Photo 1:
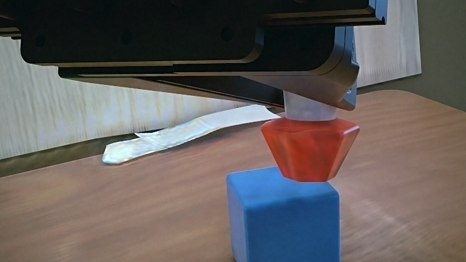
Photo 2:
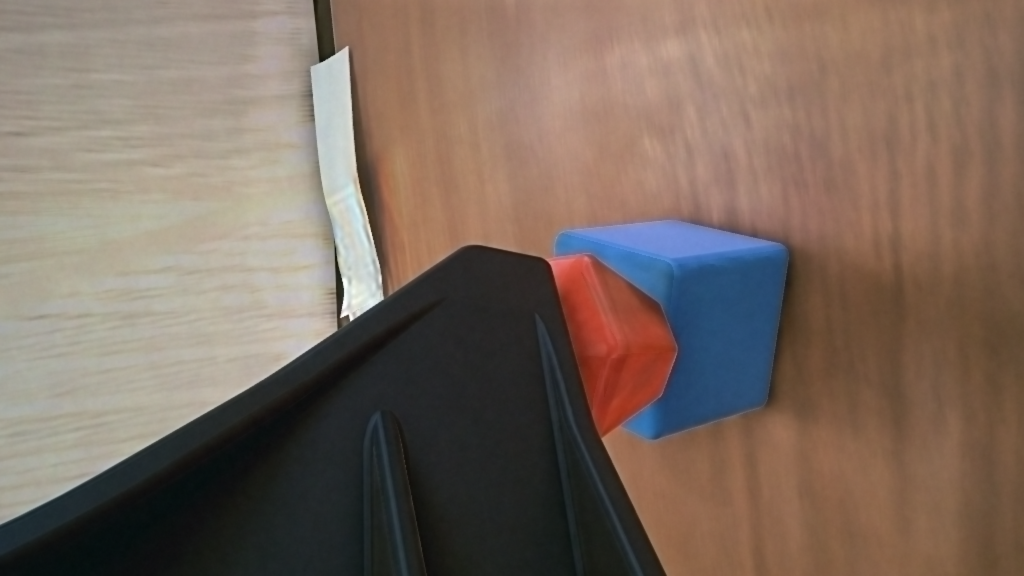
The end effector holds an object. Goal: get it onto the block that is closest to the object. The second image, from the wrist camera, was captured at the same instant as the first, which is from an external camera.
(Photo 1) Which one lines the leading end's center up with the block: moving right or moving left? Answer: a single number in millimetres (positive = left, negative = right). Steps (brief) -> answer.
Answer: Leading end at (309, 177), block at (280, 181)
Gap along the axis ≈ 8.6 mm
Pushed straight on, it lands at (309, 203)
Its miss has a component of 28.8 px right
Scale that way ≈ 3.22 px/mm
Offset = 28.8 / 3.22 = 8.9 mm
=> +8.9
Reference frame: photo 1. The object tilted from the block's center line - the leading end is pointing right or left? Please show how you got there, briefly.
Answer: Leading end at (309, 177)
20 mm back along its center line: (310, 110)
If it were straight, that would be at (307, 113)
The difference has a component of 3.8 px right
At about 3.5 px/mm, that's 3.8 / 3.5 = 1.1 mm
Its tail end leans asin(1.1 / 20) = 3° that way, so its leading end points left
=> Left
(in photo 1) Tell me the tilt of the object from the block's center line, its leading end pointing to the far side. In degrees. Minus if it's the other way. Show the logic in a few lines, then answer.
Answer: If it were straight, the object would be seen about 66° from end-on
It's seen about 77° from end-on
Its tail end leans 77 - 66 = 11° to the far side, so its leading end points to the near side
=> -11
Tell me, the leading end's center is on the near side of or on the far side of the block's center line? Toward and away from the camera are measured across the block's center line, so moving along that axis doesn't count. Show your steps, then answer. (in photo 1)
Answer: Photo 1: leading end at (309, 177), block at (280, 181)
Photo 2: leading end at (645, 349), block at (600, 332)
Let g be the gap along the axis, d the offset away from photo 1's camera, and s the offset to the right in photo 1
s ≈ 8.9 mm
In photo 1 it looks 0.9 mm out along the axis: 0.91 g + 0.42 d - 0.01 s = 0.9
In photo 2 it looks 3.7 mm across the axis (down is positive): -0.65 d - 0.76 s = 3.7
Solving: g = 8.5 mm, d = -16.1 mm
=> Near side
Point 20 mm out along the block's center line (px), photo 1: (277, 123)
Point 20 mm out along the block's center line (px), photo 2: (506, 351)
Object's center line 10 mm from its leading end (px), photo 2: (588, 349)
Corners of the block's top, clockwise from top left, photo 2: (551, 227), (672, 263), (653, 447), (539, 390)
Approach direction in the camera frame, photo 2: [0.78, -0.11, 0.61]
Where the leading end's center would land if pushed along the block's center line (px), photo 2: (684, 340)
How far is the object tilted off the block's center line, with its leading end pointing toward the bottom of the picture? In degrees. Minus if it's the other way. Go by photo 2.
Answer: +10
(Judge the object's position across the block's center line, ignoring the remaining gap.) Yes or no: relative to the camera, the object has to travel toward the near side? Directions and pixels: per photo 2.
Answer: No
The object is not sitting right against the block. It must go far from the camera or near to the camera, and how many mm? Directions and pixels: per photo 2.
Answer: Far from the camera, by 18.1 mm.
